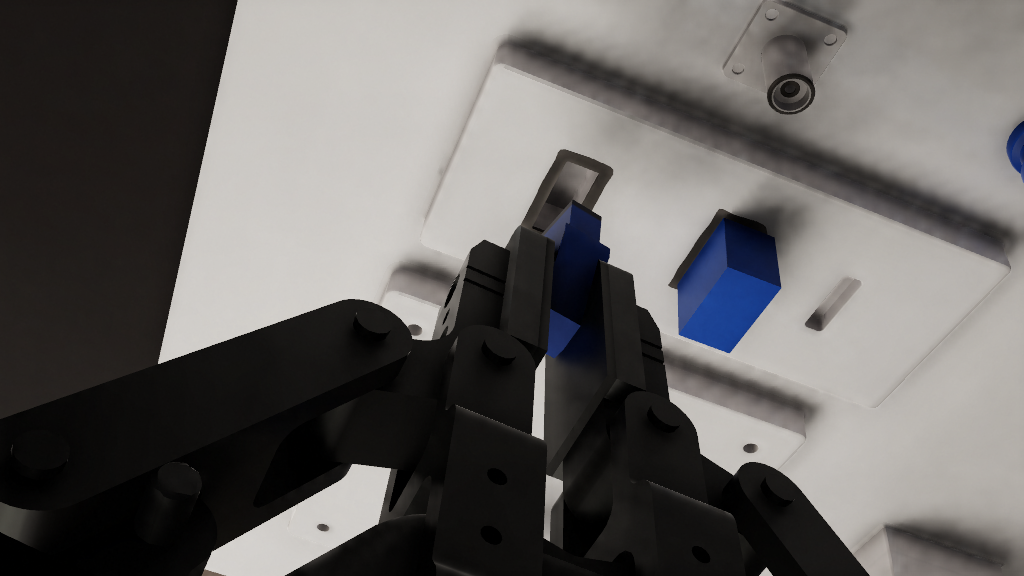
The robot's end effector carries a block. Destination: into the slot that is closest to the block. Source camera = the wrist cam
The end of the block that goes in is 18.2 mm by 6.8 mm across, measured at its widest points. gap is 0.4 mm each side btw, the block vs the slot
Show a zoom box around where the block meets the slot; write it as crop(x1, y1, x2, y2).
crop(430, 30, 760, 360)
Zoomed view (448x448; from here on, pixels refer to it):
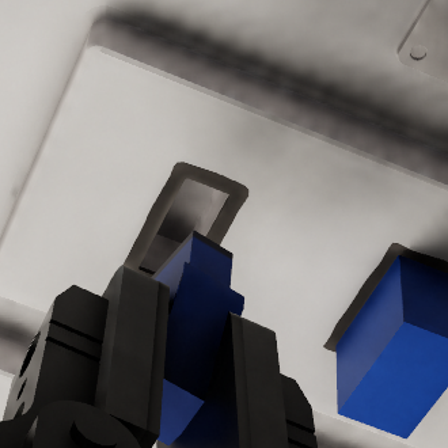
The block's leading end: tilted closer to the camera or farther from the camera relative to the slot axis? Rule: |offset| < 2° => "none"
none
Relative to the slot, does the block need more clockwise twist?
No.
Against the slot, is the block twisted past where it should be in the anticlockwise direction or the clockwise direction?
clockwise
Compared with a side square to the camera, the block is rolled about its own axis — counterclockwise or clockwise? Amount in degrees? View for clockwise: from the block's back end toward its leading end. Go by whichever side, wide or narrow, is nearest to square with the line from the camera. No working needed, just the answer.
clockwise, 28°
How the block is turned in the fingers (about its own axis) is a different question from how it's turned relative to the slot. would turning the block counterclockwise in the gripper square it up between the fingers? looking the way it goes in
yes
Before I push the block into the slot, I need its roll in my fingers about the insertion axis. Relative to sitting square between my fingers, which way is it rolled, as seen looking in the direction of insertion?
Clockwise
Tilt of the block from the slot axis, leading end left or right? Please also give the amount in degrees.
right, 1°
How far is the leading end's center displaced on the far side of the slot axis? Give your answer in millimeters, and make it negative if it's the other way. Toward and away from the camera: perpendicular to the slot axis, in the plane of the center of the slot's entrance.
-5.0
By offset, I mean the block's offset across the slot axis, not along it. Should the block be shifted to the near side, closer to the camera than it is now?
No
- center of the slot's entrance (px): (182, 233)
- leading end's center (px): (176, 282)
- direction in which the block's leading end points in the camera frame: [0.12, -0.66, 0.74]
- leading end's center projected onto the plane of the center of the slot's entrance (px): (185, 206)
